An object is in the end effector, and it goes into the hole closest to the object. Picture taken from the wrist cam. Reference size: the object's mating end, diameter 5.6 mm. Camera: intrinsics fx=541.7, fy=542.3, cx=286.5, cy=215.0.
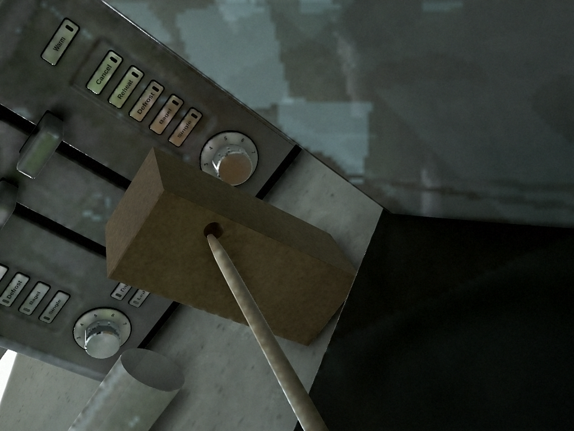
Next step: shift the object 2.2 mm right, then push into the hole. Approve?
No. Tilt the object's tail end 6° left and 6° toward the camera, pivoting on its leading end. Then make that move, and slide it straight in.
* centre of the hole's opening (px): (213, 231)
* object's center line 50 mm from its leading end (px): (252, 314)
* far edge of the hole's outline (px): (216, 239)
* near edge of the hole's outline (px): (210, 222)
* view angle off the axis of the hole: 33°
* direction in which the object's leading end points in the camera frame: [-0.41, -0.53, 0.74]
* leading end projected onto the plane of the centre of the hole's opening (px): (209, 234)
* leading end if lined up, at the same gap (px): (214, 232)
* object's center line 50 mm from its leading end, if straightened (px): (235, 310)
